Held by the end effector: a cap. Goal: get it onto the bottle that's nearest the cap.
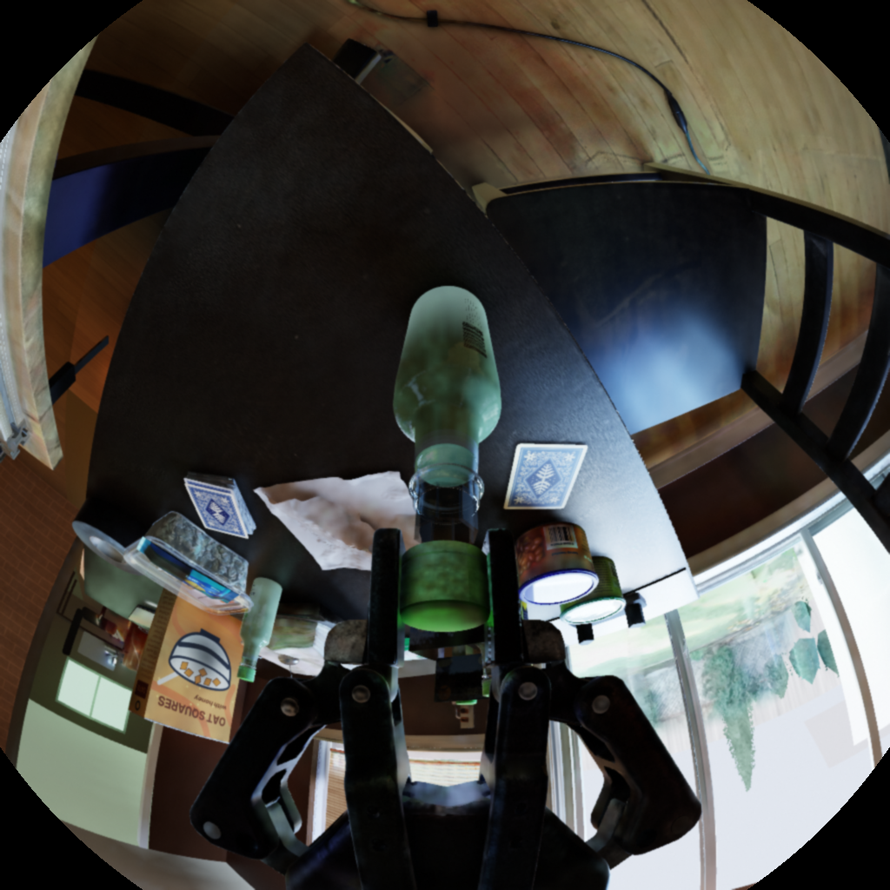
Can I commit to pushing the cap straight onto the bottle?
Yes. It's lined up and straight, so push it straight on.
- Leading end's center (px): [444, 562]
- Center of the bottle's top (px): [445, 535]
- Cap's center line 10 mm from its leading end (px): [444, 593]
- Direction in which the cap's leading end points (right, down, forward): [0.00, -0.68, 0.73]
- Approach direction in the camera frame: [0.01, -0.68, 0.73]
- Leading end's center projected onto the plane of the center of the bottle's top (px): [444, 535]
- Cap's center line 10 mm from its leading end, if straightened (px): [443, 593]
